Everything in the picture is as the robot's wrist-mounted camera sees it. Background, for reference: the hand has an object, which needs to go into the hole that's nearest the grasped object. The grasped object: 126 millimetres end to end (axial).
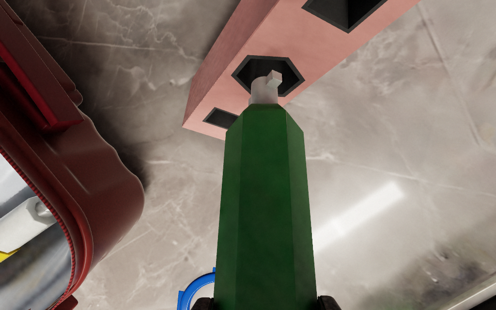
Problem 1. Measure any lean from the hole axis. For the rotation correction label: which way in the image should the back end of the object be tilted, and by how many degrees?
Left, 5°
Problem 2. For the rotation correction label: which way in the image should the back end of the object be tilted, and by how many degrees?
Left, 5°
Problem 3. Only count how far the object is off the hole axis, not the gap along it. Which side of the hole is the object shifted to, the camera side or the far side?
The camera side, 11 mm.
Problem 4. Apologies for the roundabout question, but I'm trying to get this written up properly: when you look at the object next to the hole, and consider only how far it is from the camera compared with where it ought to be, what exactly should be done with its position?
Move it farther from the camera
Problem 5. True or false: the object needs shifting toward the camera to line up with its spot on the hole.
False
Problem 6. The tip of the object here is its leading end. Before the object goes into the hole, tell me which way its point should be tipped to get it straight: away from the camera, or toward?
Toward
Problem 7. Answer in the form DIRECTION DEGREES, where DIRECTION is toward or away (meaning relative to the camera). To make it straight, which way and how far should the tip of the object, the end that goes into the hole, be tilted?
toward 9
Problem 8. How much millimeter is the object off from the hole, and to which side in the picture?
1 mm to the left
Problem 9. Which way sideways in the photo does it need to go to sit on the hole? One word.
right
